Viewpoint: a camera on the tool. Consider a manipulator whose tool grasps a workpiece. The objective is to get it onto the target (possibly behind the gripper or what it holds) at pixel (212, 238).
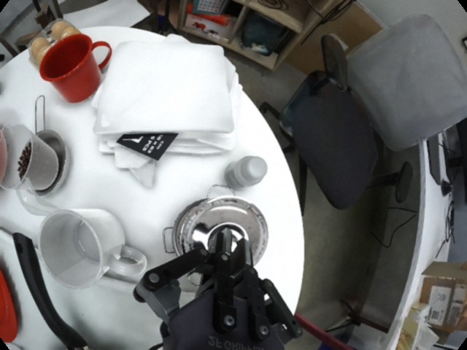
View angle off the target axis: 15 degrees
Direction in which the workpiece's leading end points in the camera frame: [-0.23, -0.01, 0.97]
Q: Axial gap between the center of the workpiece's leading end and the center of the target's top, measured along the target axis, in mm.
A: Hard to tell from nearly end-on: about 29 to 54 mm. A side view would settle it.
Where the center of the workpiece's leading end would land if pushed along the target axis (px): (218, 235)
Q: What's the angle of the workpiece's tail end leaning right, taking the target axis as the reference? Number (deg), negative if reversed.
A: -4
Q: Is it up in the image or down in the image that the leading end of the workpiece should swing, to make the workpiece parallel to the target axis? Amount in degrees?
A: Down, 10 degrees
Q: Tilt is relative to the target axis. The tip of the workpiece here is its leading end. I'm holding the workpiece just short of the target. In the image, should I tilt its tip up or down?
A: Down
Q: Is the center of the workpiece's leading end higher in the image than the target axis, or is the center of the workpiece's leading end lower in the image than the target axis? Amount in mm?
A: Higher, 3 mm
